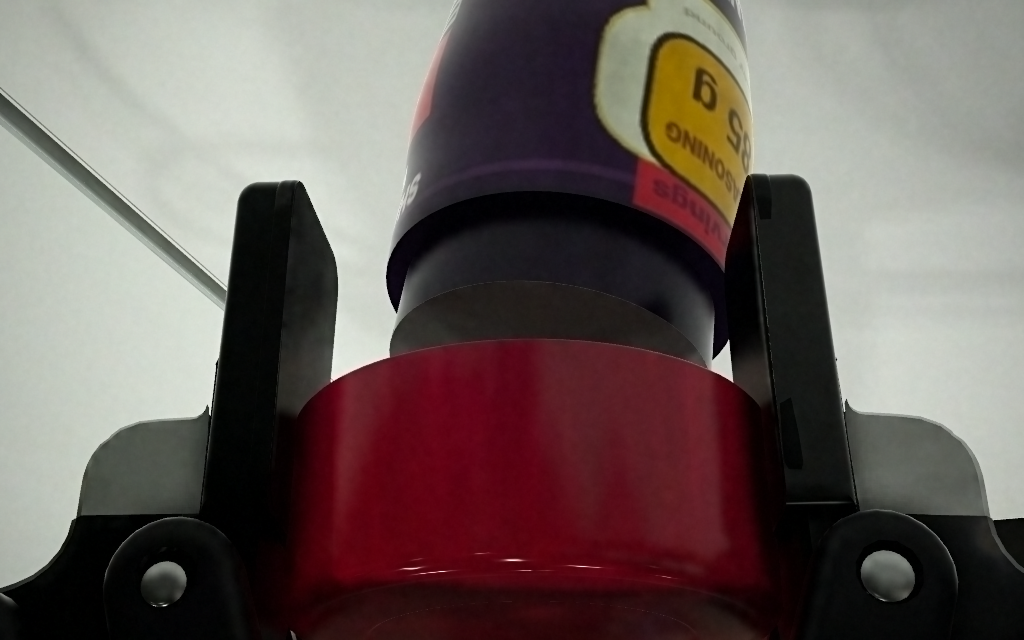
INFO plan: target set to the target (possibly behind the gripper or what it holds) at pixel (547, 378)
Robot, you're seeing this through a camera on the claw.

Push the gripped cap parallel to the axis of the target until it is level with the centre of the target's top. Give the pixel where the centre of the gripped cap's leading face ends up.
[551, 300]
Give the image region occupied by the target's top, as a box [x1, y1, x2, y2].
[389, 282, 707, 454]
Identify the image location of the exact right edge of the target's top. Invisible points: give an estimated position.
[709, 402]
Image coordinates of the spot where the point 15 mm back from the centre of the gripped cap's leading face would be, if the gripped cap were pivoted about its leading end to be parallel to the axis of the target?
[510, 572]
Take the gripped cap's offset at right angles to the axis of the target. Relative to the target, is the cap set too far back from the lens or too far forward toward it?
Too far forward toward the lens, 17 mm.
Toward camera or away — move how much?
17 mm away from the camera.
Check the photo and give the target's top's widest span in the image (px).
323
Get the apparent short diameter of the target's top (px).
169
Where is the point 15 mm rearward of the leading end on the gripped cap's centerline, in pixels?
[531, 579]
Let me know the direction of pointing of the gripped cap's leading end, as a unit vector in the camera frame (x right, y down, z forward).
[0.00, -0.88, 0.47]
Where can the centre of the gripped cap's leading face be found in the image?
[530, 442]
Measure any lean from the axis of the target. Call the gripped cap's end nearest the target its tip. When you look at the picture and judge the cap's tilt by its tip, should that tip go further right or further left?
The tip should go further right.
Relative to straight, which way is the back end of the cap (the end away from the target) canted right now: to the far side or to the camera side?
Far side
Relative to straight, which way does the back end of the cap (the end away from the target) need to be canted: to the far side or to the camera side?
Camera side
